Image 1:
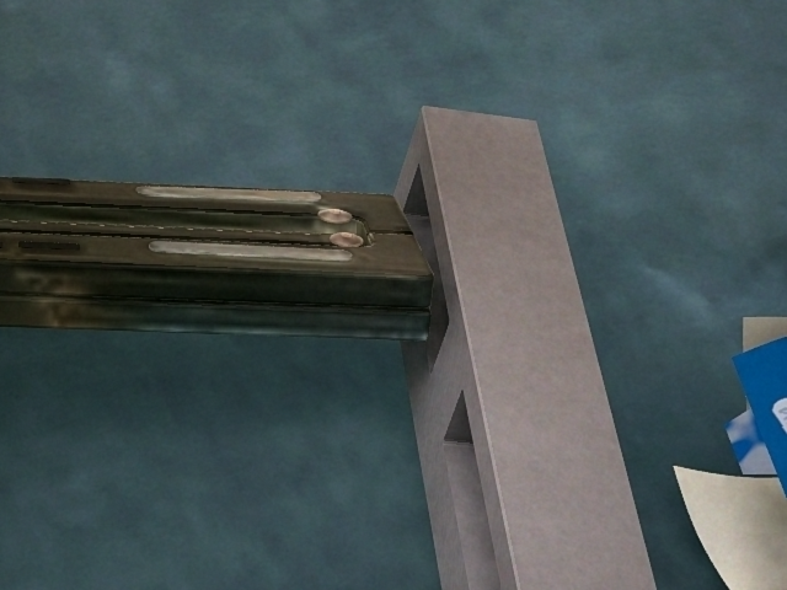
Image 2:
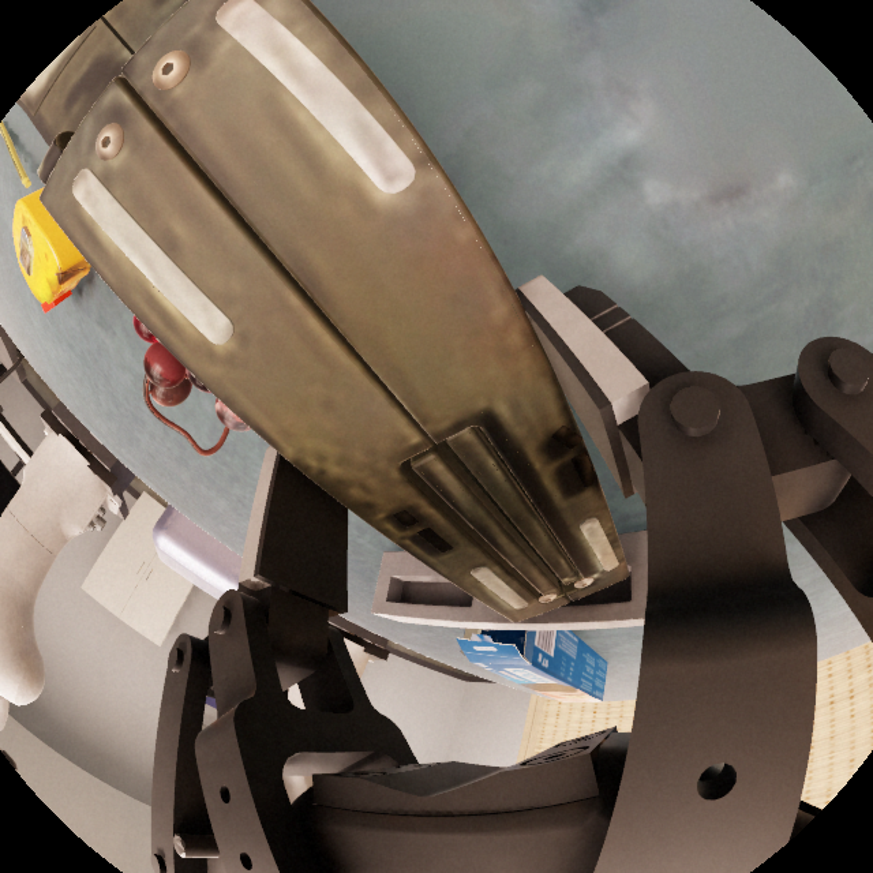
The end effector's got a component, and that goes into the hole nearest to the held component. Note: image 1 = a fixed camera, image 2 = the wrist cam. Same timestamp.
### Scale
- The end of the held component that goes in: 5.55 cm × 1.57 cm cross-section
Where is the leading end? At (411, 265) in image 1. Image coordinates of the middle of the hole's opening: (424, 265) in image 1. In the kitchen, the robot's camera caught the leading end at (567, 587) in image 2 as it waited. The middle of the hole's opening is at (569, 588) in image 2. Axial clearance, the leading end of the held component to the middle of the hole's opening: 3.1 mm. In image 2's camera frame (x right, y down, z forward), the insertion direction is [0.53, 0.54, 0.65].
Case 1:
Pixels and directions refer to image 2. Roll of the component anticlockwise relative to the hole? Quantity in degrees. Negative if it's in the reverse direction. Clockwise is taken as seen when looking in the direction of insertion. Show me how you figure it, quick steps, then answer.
Across its leading end, its midline runs from (511, 608) to (624, 561)
Matched to the hole, that would run from (510, 589) to (628, 581)
So it's rolled about 20° anticlockwise
=> +20

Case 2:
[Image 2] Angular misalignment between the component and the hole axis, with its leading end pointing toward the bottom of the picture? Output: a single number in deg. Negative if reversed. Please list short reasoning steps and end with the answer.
Leading end at (567, 587)
50 mm back along its center line: (531, 543)
If it were straight, that would be at (531, 556)
The difference has a component of 12.8 px toward the top of the picture
At about 2.75 px/mm, that's 12.8 / 2.75 = 4.7 mm
Its back end leans asin(4.7 / 50) = 5° that way, so its leading end points toward the bottom of the picture
=> +5

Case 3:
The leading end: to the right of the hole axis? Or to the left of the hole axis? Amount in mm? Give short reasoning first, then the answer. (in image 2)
Leading end at (567, 587), hole at (569, 588)
Gap along the axis ≈ 3.1 mm
Pushed straight in, it lands at (568, 588)
Its miss has a component of 0.7 px to the left
Scale that way ≈ 2.16 px/mm
Offset = 0.7 / 2.16 = 0.3 mm
=> Left, 0.3 mm
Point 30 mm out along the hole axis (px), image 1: (298, 250)
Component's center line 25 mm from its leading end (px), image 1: (304, 260)
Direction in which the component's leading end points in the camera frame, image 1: [0.98, 0.04, 0.19]
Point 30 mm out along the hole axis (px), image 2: (551, 573)
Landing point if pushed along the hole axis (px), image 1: (424, 266)

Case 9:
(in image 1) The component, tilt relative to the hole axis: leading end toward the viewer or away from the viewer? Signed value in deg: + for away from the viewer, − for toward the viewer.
-3

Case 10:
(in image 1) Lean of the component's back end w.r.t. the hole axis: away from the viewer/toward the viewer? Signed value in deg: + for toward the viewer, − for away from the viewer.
-3
